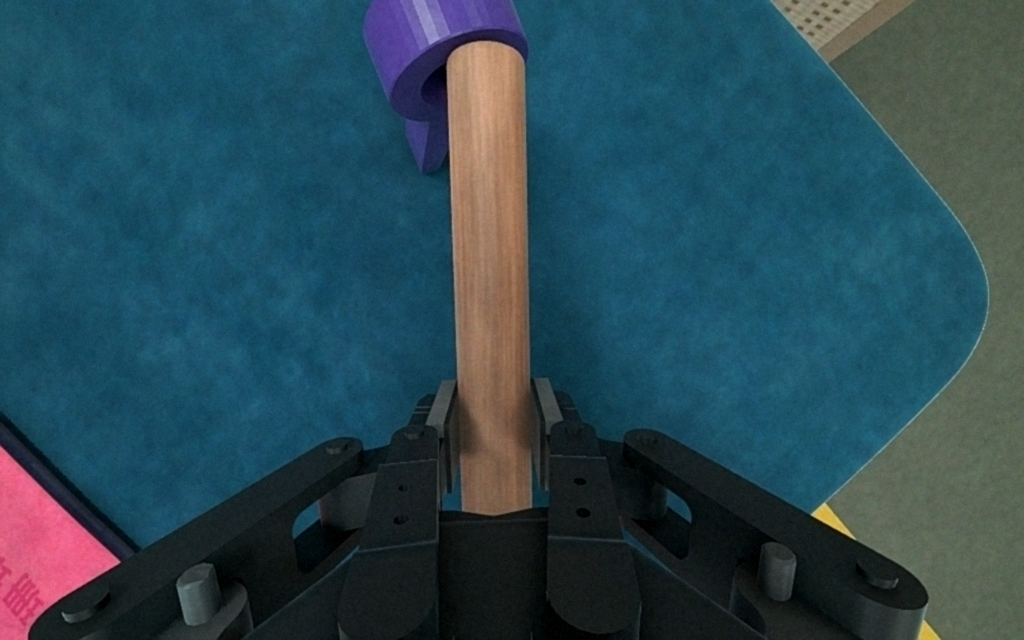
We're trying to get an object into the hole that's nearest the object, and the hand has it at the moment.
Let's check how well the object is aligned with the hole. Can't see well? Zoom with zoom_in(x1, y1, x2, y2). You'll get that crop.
zoom_in(260, 0, 720, 460)
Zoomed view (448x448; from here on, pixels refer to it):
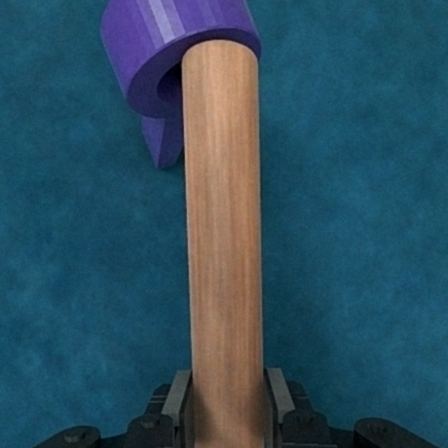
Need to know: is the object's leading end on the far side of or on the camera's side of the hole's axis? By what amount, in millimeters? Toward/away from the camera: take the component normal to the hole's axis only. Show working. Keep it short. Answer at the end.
Leading end at (219, 57), hole at (195, 79)
Gap along the axis ≈ 4.8 mm
Pushed straight in, it lands at (214, 42)
Its miss has a component of 25.0 px towards the camera
Scale that way ≈ 1.54 px/mm
Offset = 25.0 / 1.54 = 16.2 mm
So: camera's side, 16.2 mm
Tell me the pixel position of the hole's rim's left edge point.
(158, 97)
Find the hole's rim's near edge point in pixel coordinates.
(185, 58)
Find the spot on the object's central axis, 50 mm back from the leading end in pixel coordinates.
(223, 212)
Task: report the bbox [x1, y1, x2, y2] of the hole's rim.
[156, 51, 233, 103]
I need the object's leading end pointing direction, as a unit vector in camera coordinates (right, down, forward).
[-0.02, -0.99, -0.10]
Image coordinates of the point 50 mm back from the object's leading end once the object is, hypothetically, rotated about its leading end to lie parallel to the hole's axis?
(275, 201)
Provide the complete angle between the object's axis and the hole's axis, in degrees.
20°
